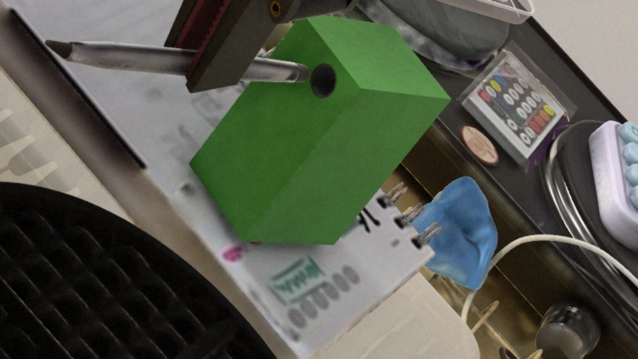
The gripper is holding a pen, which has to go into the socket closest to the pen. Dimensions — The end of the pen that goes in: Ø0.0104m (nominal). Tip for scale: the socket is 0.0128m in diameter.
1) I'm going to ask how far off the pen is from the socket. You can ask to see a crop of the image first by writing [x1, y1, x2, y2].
[240, 0, 370, 130]
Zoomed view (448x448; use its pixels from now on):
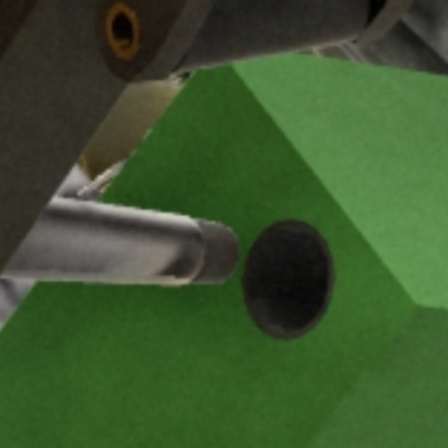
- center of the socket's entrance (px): (288, 279)
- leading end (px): (220, 253)
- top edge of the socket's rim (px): (294, 226)
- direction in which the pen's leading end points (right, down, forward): [0.65, 0.03, 0.76]
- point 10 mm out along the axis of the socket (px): (234, 273)
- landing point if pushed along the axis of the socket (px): (262, 259)
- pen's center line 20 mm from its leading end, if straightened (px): (111, 240)

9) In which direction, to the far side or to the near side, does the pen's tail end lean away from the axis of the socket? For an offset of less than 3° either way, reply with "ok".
ok

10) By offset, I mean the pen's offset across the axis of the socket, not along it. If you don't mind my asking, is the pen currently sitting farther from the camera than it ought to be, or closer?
farther

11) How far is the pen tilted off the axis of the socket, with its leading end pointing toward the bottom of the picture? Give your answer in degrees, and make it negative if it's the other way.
-1.2
